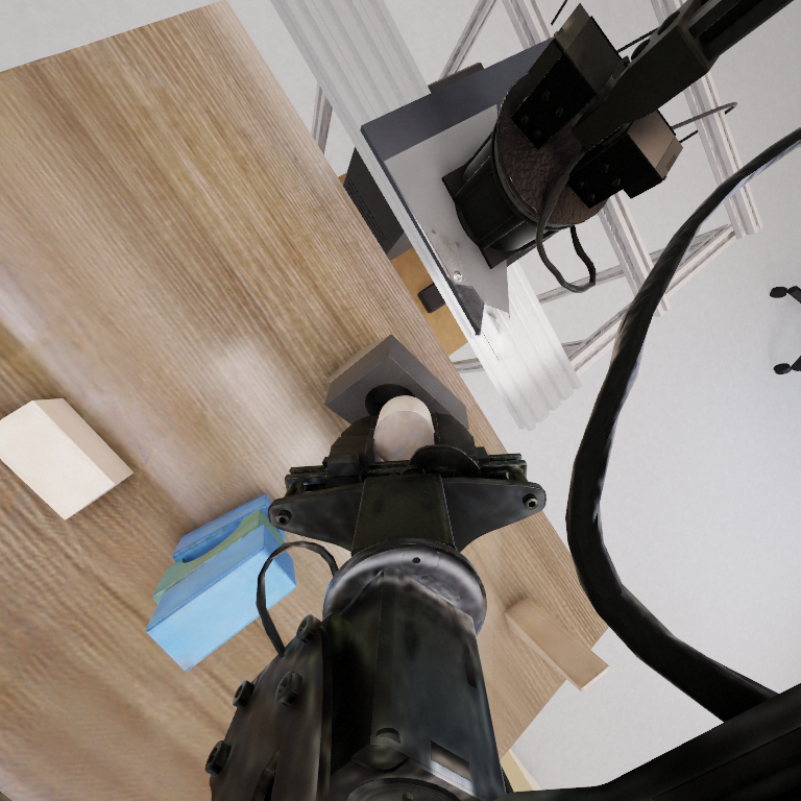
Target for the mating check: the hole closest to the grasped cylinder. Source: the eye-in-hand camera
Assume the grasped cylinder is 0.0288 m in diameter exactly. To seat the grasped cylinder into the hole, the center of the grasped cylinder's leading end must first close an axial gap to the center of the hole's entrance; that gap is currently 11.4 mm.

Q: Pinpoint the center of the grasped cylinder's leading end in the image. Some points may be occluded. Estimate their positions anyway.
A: [404, 420]
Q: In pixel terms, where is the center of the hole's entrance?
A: [390, 404]
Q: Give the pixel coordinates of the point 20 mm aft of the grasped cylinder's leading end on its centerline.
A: [404, 432]
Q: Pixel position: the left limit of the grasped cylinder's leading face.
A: [378, 419]
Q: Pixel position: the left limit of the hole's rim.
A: [364, 402]
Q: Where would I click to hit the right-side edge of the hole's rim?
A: [417, 406]
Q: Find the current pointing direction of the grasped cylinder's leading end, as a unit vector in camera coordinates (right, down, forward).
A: [0.02, -0.23, 0.97]
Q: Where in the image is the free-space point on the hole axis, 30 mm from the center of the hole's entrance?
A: [387, 443]
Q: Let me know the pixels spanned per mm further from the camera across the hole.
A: 1.3
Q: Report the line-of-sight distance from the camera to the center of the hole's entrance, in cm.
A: 19.7 cm
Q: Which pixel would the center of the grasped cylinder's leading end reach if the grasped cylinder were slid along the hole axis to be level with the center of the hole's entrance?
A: [405, 407]
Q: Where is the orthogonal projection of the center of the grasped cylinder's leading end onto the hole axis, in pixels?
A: [389, 418]
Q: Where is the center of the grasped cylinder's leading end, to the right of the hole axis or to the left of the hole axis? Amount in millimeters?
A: 8 mm right
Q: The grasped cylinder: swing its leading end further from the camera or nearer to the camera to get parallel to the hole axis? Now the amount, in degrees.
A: 27° nearer
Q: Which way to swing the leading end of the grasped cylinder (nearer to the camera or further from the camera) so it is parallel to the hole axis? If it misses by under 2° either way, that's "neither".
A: nearer
